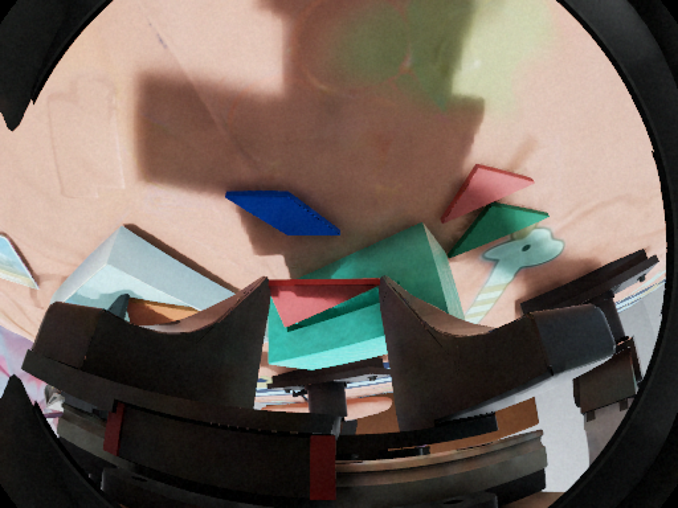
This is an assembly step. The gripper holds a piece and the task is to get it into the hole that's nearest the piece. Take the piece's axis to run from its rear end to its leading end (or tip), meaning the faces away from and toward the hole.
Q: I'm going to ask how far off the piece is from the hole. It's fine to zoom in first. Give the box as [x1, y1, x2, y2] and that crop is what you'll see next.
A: [220, 190, 440, 410]
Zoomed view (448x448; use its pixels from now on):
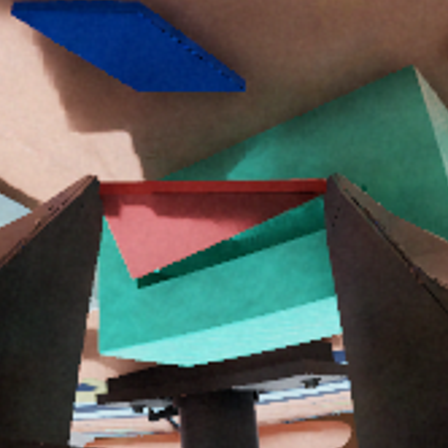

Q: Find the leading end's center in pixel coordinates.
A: (216, 238)

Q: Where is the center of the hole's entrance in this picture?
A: (238, 244)

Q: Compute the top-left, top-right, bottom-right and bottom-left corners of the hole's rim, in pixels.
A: (136, 266), (365, 184), (371, 212), (136, 289)

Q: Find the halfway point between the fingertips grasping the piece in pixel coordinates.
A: (210, 169)

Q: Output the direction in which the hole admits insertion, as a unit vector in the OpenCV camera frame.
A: [0.59, 0.38, 0.72]

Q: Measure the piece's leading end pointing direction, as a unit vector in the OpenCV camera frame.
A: [0.70, 0.41, 0.58]

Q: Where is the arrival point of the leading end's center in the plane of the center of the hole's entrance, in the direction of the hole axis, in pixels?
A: (229, 243)

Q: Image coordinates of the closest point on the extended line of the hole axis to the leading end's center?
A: (224, 239)

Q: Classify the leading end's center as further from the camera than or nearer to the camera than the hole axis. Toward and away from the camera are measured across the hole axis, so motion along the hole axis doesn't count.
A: further

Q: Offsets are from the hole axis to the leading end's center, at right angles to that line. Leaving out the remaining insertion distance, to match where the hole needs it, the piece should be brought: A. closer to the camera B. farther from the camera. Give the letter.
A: A

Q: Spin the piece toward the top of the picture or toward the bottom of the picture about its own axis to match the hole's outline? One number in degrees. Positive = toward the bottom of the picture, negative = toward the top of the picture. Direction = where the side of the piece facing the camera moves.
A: 0

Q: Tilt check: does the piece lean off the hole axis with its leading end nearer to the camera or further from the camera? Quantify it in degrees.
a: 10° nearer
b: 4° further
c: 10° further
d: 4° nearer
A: a

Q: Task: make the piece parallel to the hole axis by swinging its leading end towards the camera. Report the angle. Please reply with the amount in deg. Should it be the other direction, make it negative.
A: -10

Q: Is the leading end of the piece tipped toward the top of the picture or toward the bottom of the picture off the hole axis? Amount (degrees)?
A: 1° down
